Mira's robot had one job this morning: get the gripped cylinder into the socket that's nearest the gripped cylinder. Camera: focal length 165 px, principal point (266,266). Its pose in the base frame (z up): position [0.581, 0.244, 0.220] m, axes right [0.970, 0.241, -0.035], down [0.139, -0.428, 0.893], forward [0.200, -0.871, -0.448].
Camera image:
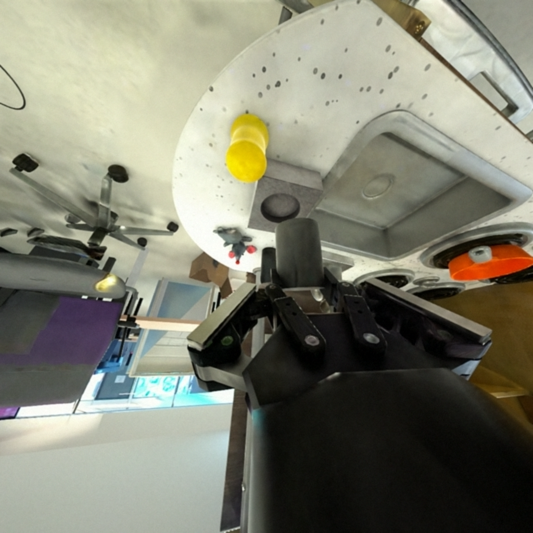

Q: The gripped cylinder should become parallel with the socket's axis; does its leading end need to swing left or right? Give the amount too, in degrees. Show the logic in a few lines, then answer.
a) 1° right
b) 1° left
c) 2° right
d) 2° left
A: Leading end at (296,228)
50 mm back along its center line: (300,276)
If it were straight, that would be at (299,272)
The difference has a component of 1.8 px right
At about 1.11 px/mm, that's 1.8 / 1.11 = 1.6 mm
Its back end leans asin(1.6 / 50) = 2° that way, so its leading end points left
Answer: c
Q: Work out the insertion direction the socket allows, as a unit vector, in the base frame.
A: [0.00, 0.00, -1.00]
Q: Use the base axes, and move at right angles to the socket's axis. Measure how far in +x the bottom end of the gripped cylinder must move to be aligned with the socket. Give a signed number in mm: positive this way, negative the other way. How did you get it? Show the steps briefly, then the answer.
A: Move right ≈ -16.9 mm, along [0.93, 0.37, 0.00]
Move away from the camera ≈ 7.7 mm, along [0.37, -0.93, 0.00]
x: -16.9 × 0.93 + 7.7 × 0.37 = -12.9 mm
Answer: -12.9
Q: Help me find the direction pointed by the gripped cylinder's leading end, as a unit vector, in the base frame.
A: [-0.12, 0.22, -0.97]
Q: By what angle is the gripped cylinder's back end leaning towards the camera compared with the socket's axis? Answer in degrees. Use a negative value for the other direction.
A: -15
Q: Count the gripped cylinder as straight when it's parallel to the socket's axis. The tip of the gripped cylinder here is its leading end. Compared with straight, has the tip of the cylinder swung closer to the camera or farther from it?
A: closer
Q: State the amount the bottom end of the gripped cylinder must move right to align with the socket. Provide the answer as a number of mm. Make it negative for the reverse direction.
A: -16.9
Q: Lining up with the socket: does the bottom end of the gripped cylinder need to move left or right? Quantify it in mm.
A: Left, 16.9 mm
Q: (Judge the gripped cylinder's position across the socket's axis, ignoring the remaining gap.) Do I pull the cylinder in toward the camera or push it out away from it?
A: Push it out away from the camera, 7.7 mm.
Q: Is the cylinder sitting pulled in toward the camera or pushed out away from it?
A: Pulled in toward the camera, 7.7 mm.
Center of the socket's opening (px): (280,209)
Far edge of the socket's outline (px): (281,223)
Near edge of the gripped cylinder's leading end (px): (297,217)
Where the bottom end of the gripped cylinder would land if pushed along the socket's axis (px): (294,203)
